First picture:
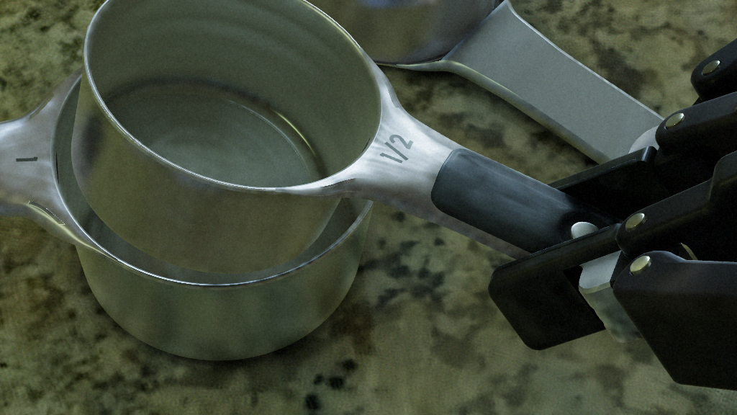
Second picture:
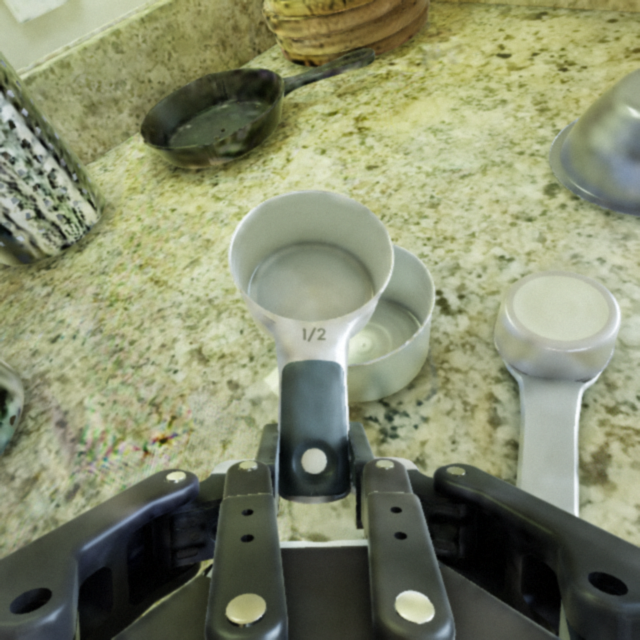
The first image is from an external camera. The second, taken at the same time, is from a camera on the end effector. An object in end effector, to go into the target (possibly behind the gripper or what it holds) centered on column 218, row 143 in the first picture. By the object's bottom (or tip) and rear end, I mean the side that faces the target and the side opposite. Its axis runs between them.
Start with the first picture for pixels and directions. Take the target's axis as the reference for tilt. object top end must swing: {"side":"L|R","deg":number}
{"side":"L","deg":15.5}
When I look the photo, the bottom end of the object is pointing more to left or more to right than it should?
left
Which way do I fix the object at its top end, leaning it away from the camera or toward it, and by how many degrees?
Toward the camera, 8.3°
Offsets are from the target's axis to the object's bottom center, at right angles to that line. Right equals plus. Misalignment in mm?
-4.3 mm
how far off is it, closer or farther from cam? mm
closer, 17.9 mm
